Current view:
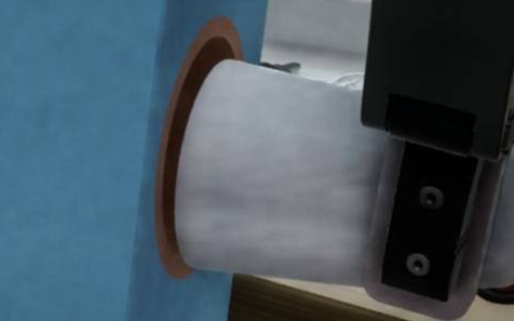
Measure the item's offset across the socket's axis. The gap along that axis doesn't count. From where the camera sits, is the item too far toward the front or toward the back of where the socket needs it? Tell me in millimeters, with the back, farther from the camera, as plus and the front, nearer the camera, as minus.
+1.3 mm
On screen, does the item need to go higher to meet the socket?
Yes
